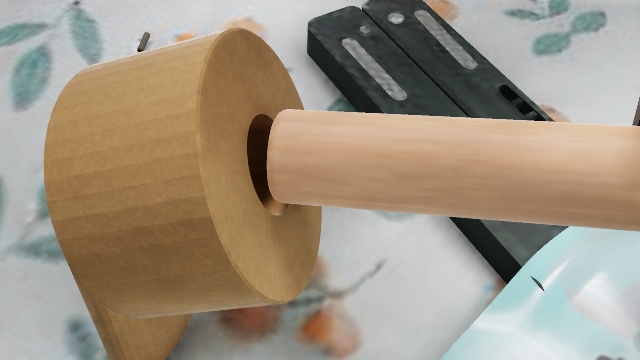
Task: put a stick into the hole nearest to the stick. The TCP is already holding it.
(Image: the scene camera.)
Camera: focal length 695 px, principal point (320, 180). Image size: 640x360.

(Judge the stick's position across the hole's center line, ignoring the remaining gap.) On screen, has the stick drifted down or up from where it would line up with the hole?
Up
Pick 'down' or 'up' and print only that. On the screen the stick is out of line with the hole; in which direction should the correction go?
down
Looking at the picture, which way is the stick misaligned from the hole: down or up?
Up
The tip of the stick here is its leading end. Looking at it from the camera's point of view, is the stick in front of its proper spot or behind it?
front
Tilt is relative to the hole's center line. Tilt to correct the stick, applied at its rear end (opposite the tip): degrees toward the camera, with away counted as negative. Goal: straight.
10°
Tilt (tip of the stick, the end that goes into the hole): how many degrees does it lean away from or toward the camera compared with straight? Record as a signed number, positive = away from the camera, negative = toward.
-10°
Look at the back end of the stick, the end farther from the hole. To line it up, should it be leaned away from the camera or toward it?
Toward it
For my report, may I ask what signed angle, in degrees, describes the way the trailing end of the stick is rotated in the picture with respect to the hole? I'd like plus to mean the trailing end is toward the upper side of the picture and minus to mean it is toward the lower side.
-14°
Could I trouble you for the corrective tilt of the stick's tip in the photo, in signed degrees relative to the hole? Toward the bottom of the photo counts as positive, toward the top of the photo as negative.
+14°
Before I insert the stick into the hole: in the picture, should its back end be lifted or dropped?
Lifted
